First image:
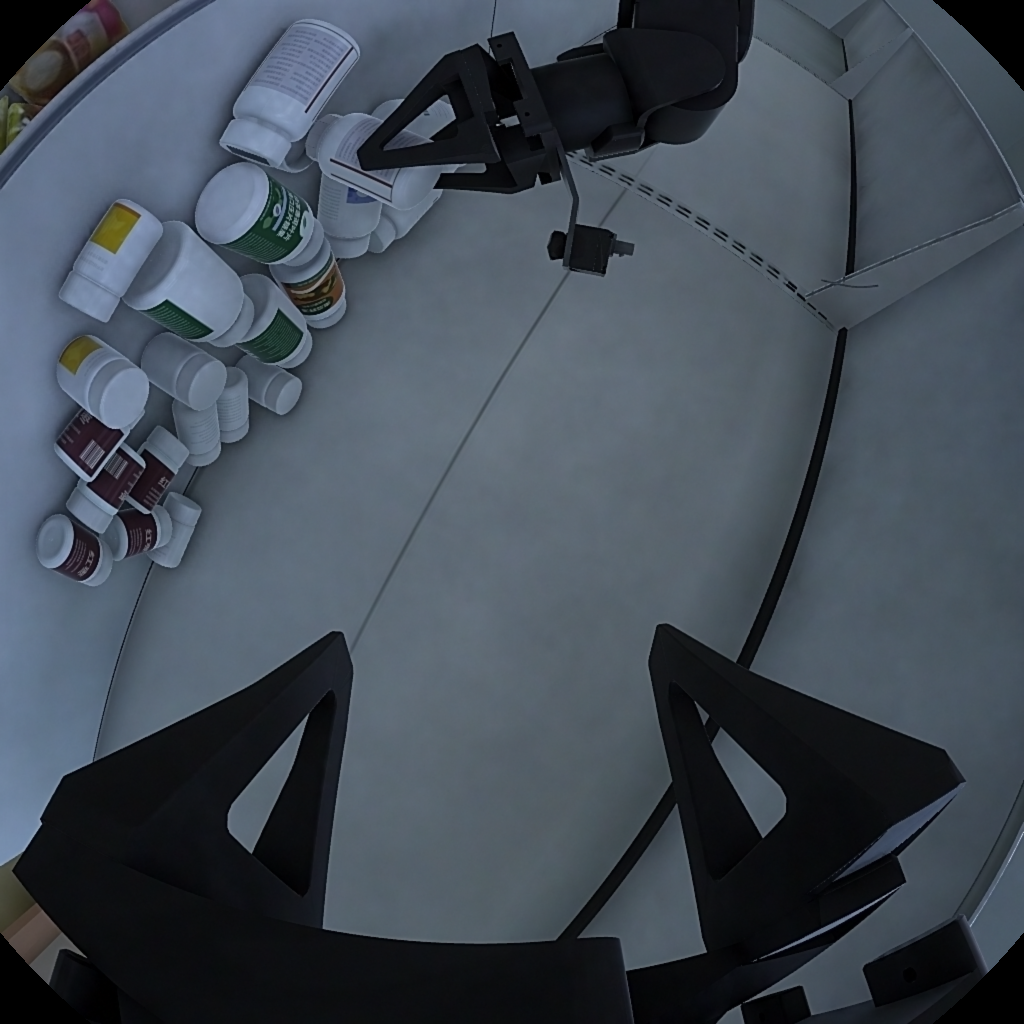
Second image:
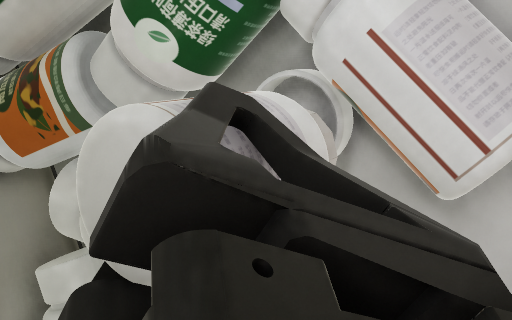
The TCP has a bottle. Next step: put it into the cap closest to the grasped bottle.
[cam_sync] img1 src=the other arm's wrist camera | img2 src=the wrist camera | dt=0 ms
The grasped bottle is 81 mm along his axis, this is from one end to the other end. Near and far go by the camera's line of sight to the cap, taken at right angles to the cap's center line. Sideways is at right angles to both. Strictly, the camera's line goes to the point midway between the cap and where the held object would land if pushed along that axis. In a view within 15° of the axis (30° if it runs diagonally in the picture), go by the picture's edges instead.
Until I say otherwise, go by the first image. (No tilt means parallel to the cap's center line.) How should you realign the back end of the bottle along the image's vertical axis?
Tilt it up

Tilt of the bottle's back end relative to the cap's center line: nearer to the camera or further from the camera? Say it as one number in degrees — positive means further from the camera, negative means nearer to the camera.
1
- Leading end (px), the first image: [324, 136]
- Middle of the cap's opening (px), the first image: [303, 145]
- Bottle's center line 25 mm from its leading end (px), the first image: [352, 147]
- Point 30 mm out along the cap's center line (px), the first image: [338, 154]
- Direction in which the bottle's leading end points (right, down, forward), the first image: [-0.83, -0.54, -0.13]
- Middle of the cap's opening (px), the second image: [292, 123]
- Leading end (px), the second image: [294, 152]
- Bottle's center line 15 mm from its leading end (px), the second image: [273, 158]
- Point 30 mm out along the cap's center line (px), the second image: [254, 135]
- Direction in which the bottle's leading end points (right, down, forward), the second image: [0.55, -0.16, 0.82]
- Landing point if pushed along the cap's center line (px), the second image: [304, 147]
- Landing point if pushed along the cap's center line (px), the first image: [313, 134]
